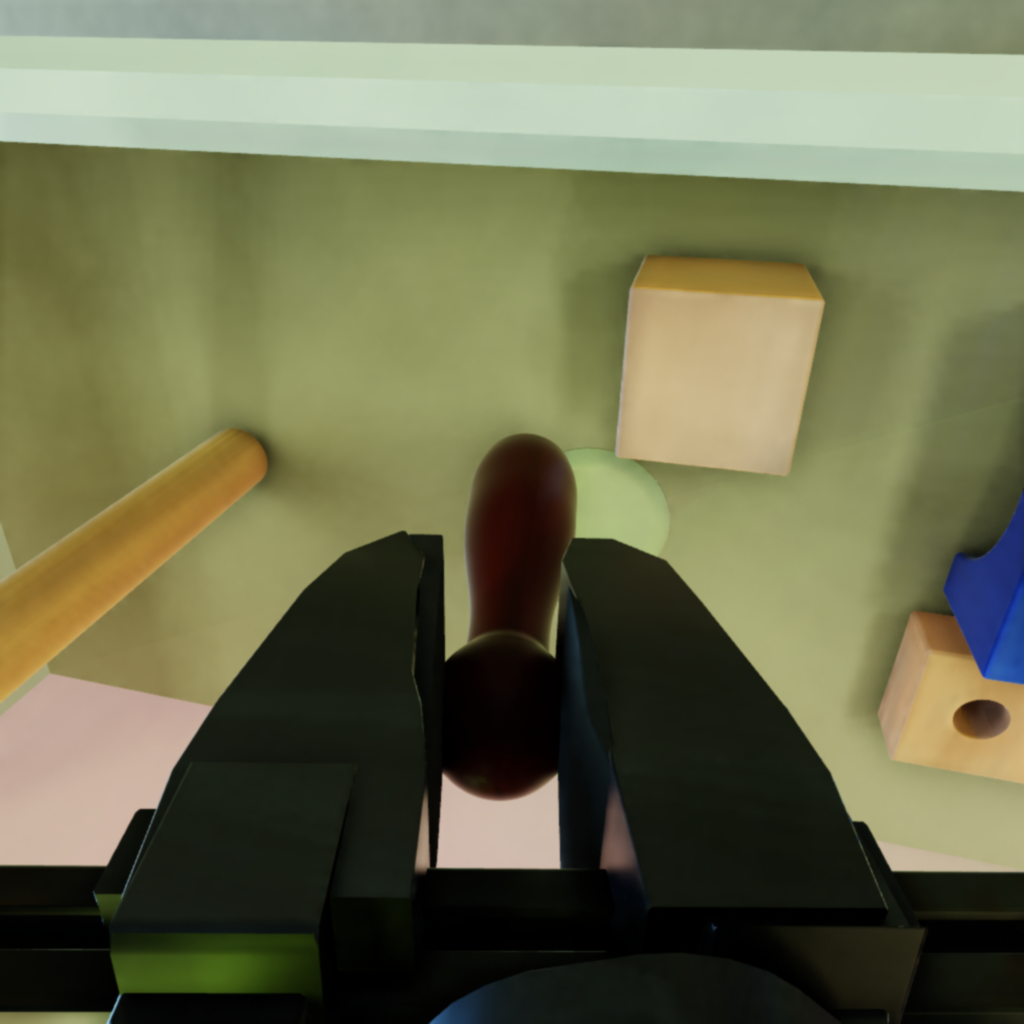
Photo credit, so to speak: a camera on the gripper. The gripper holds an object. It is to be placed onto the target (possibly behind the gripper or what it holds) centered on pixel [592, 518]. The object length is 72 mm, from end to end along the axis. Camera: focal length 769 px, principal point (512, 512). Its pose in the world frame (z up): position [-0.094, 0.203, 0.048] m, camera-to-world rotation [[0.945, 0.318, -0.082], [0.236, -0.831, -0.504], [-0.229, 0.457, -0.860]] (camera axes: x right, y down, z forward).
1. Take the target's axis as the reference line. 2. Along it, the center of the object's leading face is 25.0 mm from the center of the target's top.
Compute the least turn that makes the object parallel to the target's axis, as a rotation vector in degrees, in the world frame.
[1, -10, 0]
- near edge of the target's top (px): (619, 454)
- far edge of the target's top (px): (567, 577)
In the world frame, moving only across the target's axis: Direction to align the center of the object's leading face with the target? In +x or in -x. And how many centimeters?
+x, 1.49 cm
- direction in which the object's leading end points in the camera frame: [0.06, -0.49, 0.87]
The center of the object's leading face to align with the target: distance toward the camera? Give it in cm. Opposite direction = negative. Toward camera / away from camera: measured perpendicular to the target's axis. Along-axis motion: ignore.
-1.76
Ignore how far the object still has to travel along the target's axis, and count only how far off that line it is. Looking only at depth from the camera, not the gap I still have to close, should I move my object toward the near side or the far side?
Toward the far side.
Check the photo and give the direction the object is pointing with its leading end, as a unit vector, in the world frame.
[-0.17, -0.02, -0.99]
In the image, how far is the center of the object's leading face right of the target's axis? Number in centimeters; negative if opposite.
-1.59
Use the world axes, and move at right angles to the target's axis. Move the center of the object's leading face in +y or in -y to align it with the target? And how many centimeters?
-y, 1.84 cm
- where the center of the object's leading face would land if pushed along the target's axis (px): (550, 425)
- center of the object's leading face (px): (525, 473)
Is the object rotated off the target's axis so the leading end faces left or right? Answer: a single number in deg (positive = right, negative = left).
-10
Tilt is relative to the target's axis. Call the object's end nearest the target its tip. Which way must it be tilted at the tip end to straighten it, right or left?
right
